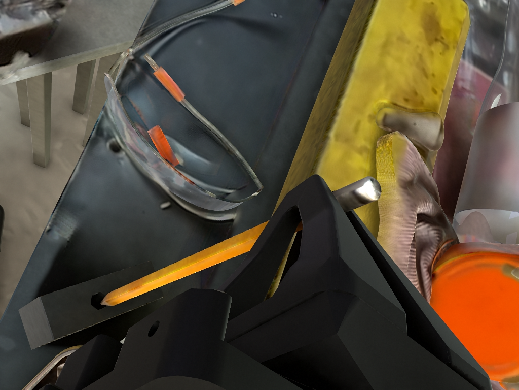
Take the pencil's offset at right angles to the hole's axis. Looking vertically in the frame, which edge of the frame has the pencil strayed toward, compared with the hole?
The bottom edge
